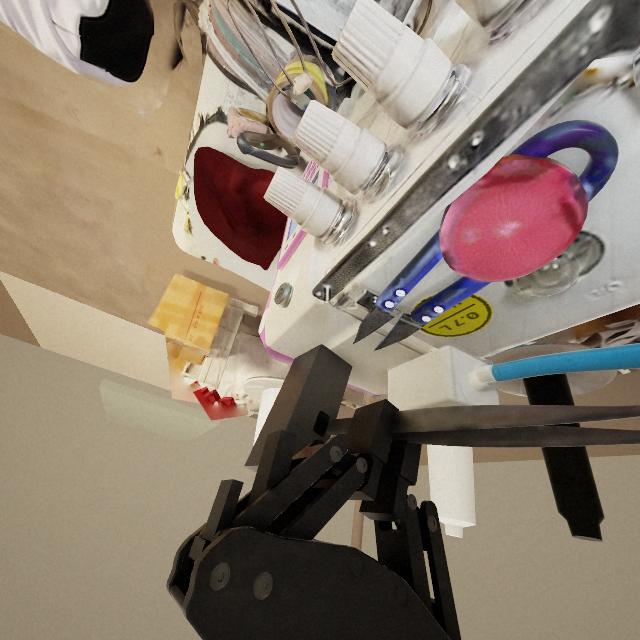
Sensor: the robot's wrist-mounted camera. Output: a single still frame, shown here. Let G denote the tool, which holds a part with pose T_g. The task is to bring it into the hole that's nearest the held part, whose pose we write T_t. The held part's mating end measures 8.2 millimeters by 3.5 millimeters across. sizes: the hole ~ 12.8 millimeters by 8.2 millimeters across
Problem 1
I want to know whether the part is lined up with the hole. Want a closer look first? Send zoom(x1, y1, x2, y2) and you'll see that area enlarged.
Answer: zoom(280, 380, 380, 480)
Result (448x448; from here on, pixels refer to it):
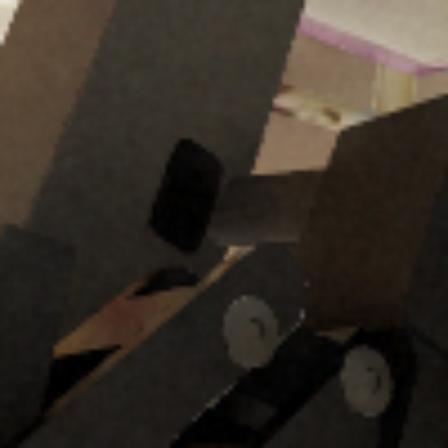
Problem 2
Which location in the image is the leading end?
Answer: (225, 211)
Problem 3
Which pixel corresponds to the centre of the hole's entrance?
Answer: (187, 194)
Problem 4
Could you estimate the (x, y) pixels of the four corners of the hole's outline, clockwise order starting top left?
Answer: (178, 131), (227, 163), (196, 260), (144, 228)
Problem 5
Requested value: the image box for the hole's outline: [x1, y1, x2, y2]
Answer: [144, 131, 227, 260]
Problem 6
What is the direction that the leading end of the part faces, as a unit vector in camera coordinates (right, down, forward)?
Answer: [-0.45, 0.31, 0.84]
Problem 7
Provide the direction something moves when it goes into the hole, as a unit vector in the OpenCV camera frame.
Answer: [-0.57, 0.37, 0.73]
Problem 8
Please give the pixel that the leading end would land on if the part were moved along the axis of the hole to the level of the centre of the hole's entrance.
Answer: (181, 219)
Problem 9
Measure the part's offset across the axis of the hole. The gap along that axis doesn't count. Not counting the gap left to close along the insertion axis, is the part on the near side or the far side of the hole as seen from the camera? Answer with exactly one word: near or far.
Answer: near
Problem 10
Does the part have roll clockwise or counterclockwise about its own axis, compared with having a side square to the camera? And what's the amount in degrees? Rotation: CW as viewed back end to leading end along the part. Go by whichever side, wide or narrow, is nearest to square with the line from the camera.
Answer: 29 degrees clockwise
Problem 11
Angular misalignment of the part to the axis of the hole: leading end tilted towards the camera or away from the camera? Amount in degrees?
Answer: 9 degrees away
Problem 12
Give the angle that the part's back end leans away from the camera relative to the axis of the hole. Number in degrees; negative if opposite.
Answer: -9
